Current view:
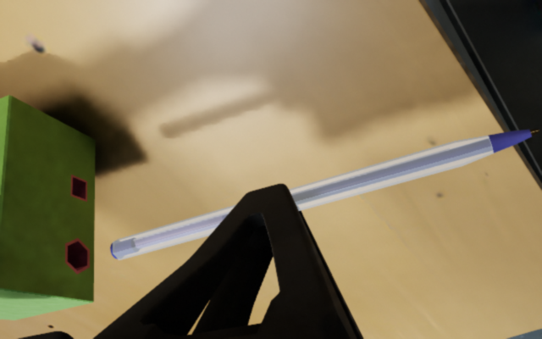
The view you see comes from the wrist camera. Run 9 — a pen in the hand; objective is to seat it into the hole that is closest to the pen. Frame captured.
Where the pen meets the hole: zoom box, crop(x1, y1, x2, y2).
crop(20, 160, 190, 330)
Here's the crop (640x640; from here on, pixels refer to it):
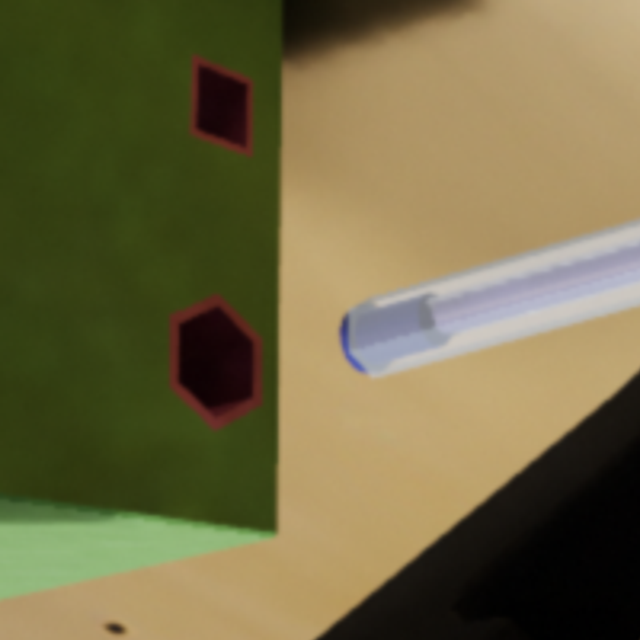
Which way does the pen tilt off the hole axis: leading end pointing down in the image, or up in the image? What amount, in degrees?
1 degree down
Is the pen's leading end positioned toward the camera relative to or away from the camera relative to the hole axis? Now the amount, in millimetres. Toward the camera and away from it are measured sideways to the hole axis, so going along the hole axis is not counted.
2 mm away
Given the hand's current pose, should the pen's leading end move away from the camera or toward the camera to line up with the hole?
toward
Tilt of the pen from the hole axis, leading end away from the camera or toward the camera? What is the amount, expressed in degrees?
0 degrees
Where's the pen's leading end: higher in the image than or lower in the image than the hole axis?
lower
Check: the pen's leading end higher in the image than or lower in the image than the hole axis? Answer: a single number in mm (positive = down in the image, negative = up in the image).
2
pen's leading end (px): (360, 345)
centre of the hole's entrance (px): (216, 361)
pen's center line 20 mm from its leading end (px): (531, 296)
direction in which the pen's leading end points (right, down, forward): [-0.90, 0.28, 0.33]
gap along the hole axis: 16 mm
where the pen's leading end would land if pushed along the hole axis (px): (233, 378)
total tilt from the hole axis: 1 degree
